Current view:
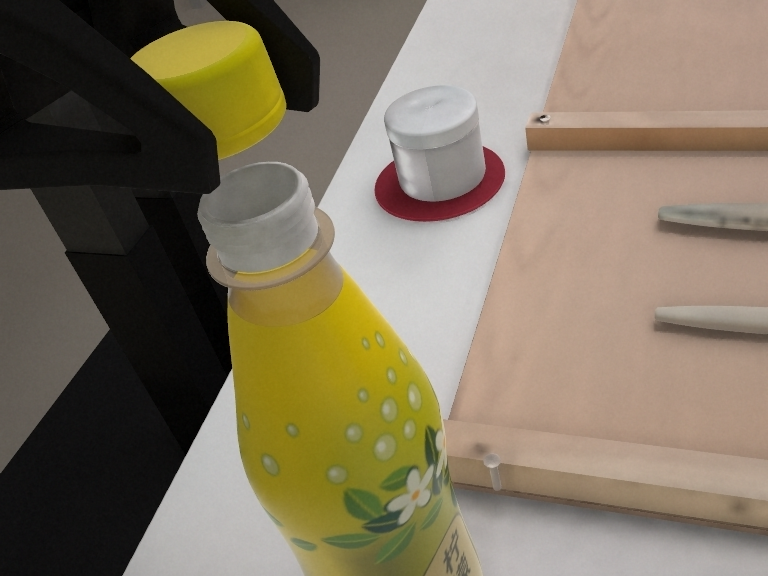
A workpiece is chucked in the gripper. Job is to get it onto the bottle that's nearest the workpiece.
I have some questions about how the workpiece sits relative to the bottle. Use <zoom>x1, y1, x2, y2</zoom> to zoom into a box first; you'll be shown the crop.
<zoom>70, 0, 350, 280</zoom>
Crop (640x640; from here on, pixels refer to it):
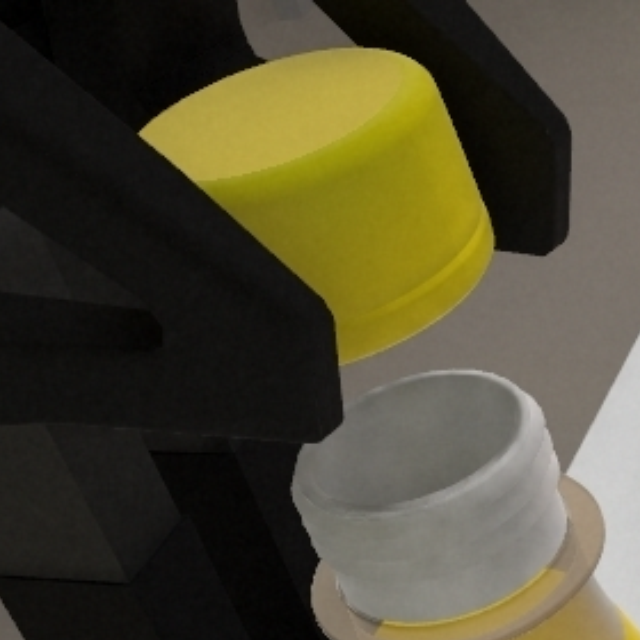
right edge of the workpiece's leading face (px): [493, 233]
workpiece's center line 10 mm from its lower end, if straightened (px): [301, 195]
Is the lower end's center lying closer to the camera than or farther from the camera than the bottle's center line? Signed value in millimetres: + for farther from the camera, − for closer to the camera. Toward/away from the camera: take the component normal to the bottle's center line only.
-2
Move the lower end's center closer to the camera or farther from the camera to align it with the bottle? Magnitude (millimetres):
2 mm farther
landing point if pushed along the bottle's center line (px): [402, 454]
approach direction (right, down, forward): [0.20, 0.73, 0.65]
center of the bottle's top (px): [412, 439]
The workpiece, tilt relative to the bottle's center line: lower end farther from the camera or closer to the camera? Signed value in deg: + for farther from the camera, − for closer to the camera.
-2
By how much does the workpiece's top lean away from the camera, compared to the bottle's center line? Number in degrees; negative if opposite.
2
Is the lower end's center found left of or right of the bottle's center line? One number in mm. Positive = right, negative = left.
-1
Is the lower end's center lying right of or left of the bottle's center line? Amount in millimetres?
1 mm left
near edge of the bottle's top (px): [437, 504]
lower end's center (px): [338, 289]
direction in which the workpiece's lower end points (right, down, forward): [0.22, 0.75, 0.63]
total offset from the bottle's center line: 3 mm
